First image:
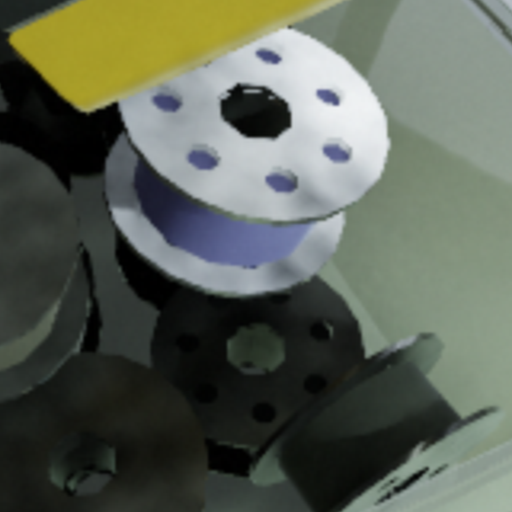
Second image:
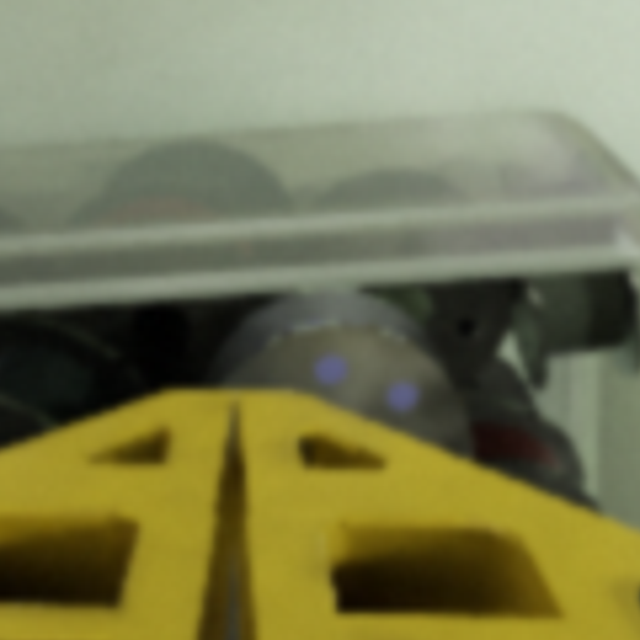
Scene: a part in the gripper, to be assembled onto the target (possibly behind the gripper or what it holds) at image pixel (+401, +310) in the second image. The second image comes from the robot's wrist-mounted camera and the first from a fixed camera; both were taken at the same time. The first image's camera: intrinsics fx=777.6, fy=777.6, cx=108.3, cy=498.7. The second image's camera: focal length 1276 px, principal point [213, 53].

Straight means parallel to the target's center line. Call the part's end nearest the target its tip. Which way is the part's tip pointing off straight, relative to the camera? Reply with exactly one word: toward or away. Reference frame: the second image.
away
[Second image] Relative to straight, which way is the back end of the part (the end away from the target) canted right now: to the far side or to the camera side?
Camera side
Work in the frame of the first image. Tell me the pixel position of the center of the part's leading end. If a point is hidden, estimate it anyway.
[223, 197]
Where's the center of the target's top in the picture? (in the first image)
[256, 349]
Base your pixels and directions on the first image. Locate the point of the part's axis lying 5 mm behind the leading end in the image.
[241, 151]
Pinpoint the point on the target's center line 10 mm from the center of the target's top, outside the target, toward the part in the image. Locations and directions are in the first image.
[267, 290]
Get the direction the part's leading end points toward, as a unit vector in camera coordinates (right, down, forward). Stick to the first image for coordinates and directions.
[-0.14, 0.39, 0.91]
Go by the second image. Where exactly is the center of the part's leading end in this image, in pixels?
[327, 408]
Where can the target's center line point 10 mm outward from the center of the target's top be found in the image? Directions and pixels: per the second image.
[416, 373]
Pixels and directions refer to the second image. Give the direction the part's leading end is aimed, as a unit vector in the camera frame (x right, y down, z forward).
[0.00, -0.14, 0.99]
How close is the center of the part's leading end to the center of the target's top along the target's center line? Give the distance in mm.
13.6 mm
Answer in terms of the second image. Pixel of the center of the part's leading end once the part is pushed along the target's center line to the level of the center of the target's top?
[316, 318]
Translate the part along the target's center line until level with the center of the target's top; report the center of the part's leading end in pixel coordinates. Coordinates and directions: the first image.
[216, 289]
